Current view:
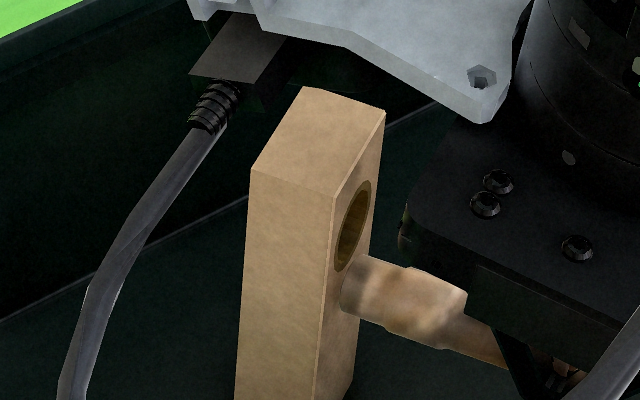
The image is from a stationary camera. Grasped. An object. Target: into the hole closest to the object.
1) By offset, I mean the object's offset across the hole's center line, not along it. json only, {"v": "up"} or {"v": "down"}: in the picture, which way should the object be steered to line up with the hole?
{"v": "up"}
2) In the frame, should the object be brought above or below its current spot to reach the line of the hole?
Above
